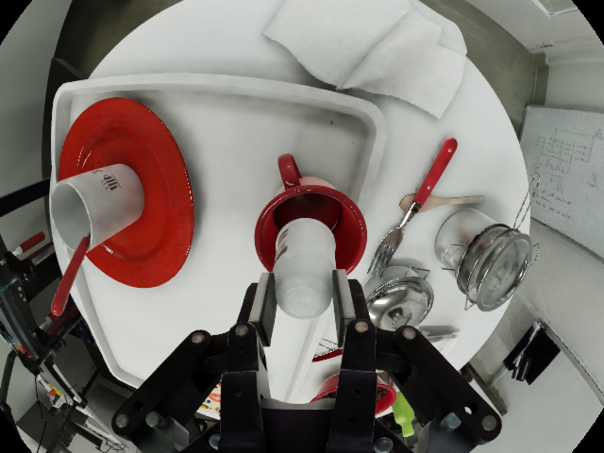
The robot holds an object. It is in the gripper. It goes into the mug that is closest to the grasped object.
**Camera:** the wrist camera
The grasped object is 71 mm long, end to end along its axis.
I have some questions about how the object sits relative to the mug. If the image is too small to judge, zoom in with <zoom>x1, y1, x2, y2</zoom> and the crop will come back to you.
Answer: <zoom>190, 160, 420, 390</zoom>
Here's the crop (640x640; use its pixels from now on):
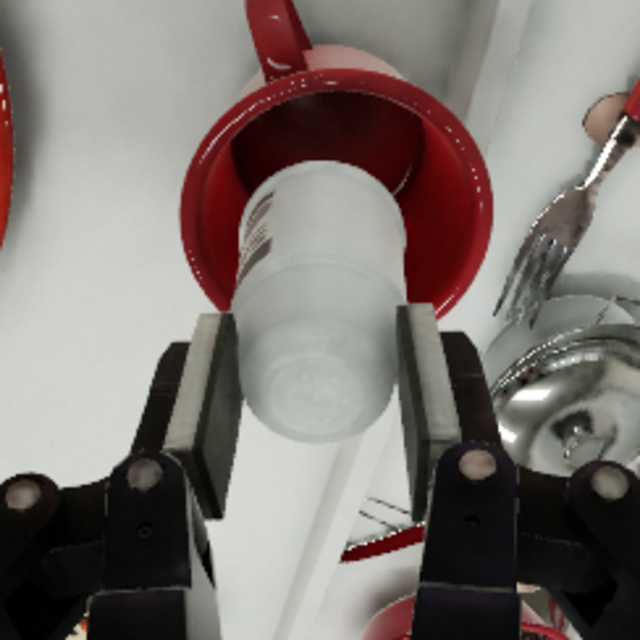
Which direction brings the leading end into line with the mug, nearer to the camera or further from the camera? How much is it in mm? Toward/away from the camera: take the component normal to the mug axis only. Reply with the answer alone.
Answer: further, 0.6 mm
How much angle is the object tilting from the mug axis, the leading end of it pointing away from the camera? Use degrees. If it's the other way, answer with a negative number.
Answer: +2
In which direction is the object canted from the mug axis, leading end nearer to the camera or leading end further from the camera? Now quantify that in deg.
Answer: further, 2°
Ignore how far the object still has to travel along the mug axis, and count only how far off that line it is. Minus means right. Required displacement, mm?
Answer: -4.8 mm
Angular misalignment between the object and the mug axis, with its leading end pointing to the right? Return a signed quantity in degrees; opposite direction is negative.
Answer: +1
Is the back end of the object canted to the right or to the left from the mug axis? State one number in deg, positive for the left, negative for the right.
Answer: +1
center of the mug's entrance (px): (339, 230)
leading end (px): (322, 239)
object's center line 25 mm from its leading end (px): (320, 282)
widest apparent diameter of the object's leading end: 165 px
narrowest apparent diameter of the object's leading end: 150 px
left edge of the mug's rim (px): (198, 234)
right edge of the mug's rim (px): (479, 224)
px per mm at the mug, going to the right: 3.5
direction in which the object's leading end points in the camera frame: [0.03, -0.34, 0.94]
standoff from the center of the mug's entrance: 6.6 mm
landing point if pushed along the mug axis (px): (322, 228)
